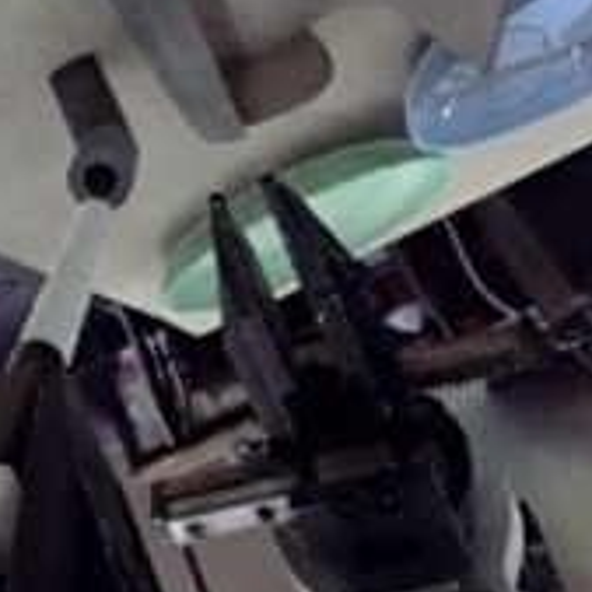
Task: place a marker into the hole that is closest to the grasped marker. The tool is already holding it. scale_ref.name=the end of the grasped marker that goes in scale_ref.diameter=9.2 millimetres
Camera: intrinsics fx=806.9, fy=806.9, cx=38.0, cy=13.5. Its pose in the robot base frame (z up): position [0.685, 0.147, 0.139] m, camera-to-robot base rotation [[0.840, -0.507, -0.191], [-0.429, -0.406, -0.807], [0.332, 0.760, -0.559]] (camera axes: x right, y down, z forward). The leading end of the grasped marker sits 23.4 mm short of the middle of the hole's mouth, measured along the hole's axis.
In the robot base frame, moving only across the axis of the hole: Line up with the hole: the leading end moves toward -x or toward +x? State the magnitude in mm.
-x, 1 mm

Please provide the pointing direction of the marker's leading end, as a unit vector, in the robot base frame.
[0.06, -0.82, -0.58]

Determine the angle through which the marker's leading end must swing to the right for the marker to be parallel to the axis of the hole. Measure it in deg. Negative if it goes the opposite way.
-1

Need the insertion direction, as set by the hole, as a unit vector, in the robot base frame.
[-0.01, -0.84, -0.54]

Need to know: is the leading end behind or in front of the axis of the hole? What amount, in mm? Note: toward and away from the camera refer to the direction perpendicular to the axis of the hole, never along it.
0 mm

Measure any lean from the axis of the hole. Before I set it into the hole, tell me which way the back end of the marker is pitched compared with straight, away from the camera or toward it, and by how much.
Away from the camera by 5°

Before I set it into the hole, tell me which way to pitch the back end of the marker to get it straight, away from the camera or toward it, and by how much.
Toward the camera by 5°

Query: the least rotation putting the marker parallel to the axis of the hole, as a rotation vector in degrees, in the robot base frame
[-3, 2, -3]
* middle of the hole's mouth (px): (99, 179)
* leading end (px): (98, 208)
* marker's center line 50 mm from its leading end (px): (62, 302)
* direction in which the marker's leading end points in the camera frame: [0.21, -0.14, 0.97]
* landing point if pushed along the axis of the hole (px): (106, 183)
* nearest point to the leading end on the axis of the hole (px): (90, 203)
